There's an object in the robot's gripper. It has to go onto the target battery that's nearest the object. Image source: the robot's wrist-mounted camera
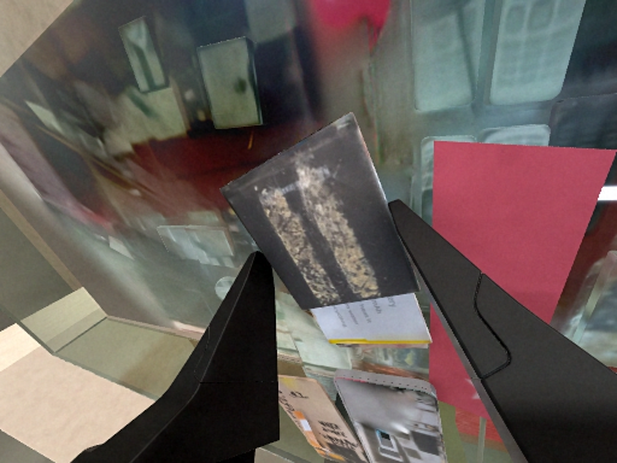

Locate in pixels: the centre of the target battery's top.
[348, 291]
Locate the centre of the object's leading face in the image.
[321, 235]
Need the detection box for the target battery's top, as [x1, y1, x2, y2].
[266, 201, 434, 344]
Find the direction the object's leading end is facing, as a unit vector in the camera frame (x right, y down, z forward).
[0.25, -0.48, 0.84]
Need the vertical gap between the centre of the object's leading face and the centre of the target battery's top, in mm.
6.5
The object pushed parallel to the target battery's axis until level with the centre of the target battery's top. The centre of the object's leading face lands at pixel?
[325, 229]
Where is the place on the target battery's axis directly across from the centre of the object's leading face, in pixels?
[346, 300]
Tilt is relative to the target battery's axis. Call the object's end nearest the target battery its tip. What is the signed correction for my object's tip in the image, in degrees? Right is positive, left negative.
5°
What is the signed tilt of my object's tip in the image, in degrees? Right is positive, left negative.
-5°
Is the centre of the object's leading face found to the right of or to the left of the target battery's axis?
left
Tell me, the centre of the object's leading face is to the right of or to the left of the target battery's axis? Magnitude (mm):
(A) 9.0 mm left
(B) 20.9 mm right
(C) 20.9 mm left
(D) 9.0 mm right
C
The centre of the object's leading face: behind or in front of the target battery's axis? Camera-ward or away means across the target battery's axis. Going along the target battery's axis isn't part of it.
in front
